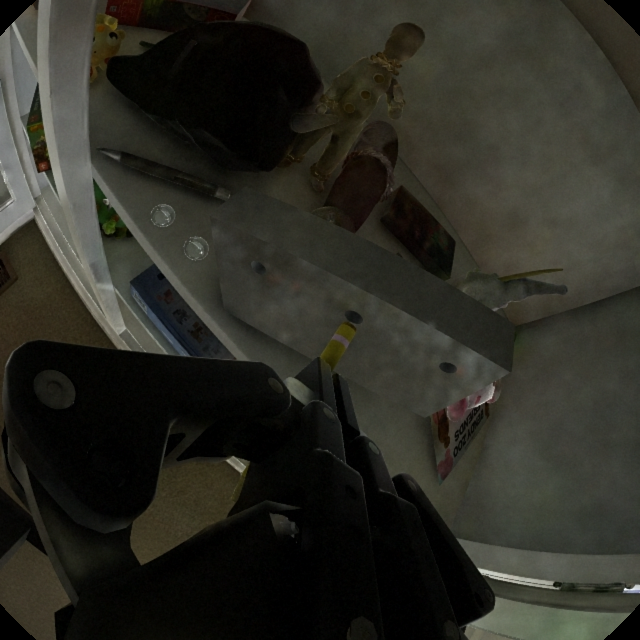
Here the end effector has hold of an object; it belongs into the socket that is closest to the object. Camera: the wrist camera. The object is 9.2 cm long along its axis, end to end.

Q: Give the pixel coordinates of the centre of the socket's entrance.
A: (353, 317)

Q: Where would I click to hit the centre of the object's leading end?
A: (349, 326)

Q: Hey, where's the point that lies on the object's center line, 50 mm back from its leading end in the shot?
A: (291, 417)

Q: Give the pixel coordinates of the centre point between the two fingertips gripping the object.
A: (314, 385)

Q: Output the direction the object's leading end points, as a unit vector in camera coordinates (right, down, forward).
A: [0.51, -0.73, 0.45]

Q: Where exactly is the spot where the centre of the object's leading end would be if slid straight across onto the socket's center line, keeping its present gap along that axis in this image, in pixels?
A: (349, 326)

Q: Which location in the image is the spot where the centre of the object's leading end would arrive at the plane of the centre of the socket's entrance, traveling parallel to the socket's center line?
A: (354, 317)

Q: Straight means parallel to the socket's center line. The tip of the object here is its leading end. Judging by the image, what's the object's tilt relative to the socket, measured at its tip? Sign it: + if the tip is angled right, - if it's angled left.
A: 4°

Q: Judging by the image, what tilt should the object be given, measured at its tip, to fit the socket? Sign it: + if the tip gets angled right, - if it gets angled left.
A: -4°

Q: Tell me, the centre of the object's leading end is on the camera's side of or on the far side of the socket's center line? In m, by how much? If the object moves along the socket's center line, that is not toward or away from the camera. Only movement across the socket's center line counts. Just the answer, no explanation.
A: 0.0000 m

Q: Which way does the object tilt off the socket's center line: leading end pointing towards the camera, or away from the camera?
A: towards

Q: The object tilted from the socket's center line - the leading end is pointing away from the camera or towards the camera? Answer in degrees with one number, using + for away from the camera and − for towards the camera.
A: -4

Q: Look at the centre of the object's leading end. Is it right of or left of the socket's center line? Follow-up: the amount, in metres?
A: right, 0.0003 m

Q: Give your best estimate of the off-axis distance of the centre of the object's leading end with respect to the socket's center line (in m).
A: 0.0004 m

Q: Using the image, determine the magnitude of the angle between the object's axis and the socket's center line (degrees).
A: 6°
